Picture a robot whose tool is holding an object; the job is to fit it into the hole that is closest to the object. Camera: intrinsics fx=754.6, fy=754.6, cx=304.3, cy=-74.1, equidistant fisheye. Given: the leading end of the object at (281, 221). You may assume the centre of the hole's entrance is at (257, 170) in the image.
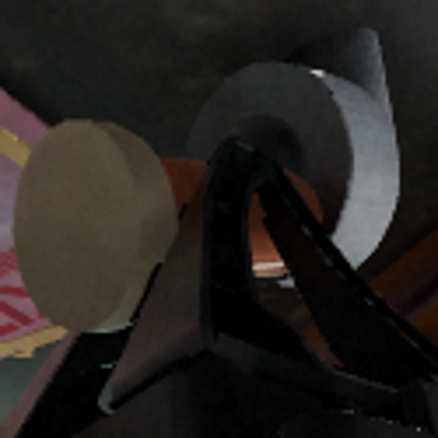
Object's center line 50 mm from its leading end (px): (118, 218)
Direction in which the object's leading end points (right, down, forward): [0.59, 0.30, 0.75]
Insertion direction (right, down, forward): [0.62, 0.35, 0.70]
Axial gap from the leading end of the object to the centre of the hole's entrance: 4 mm
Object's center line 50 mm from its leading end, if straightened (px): (113, 200)
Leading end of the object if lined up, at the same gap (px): (247, 169)
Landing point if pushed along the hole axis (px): (291, 222)
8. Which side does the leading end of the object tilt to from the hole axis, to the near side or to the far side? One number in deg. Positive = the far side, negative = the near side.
3
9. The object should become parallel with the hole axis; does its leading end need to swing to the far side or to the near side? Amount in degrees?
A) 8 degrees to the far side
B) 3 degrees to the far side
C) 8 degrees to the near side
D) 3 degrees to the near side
D
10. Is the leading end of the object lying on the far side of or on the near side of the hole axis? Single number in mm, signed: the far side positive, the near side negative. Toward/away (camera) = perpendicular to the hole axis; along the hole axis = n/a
-13
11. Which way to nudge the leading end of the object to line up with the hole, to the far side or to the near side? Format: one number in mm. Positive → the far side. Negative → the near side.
13
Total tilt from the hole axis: 4 degrees
